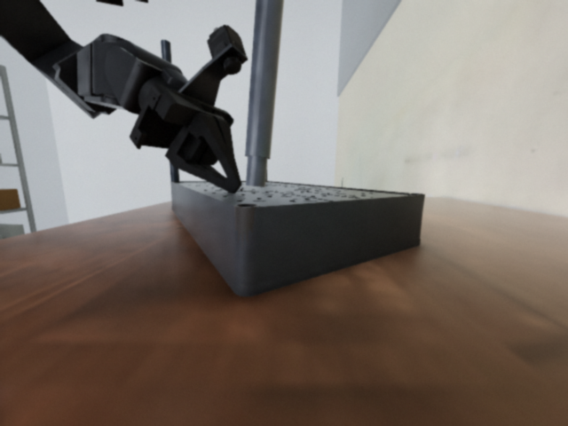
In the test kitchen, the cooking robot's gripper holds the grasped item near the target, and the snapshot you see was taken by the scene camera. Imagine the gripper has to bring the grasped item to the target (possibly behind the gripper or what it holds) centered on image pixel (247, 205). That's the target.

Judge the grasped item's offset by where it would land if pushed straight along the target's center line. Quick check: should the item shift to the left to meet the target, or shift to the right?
It should shift to the left.

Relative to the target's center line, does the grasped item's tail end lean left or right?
right

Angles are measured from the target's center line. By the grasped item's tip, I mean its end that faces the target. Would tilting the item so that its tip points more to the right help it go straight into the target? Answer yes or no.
yes

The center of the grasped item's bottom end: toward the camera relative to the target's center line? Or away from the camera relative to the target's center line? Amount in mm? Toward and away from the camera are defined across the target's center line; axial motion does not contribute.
Hard to tell from this view: somewhere between 13 mm toward and 6 mm away. A closer look or another angle would help.
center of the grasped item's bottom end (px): (255, 185)
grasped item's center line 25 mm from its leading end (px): (258, 145)
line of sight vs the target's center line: 82 degrees
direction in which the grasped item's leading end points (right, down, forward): [-0.10, 0.98, 0.15]
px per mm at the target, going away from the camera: 0.2
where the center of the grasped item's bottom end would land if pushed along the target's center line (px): (255, 205)
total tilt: 5 degrees
